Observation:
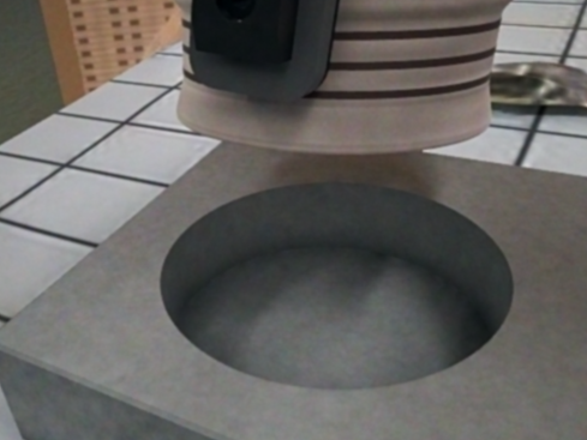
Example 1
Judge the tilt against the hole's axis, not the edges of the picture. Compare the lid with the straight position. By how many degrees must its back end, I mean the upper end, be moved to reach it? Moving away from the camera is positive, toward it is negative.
-11°
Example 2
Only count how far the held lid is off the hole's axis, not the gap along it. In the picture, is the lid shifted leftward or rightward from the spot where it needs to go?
It's shifted leftward.
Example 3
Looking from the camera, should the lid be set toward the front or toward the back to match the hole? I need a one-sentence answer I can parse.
It should be set toward the front.
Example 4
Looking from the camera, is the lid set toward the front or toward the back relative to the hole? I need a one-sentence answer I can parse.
It is set toward the back.
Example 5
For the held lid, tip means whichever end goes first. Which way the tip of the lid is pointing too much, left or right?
It points too much to the left.
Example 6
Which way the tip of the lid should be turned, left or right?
It should be turned to the right.
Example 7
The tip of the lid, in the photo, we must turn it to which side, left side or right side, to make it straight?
right
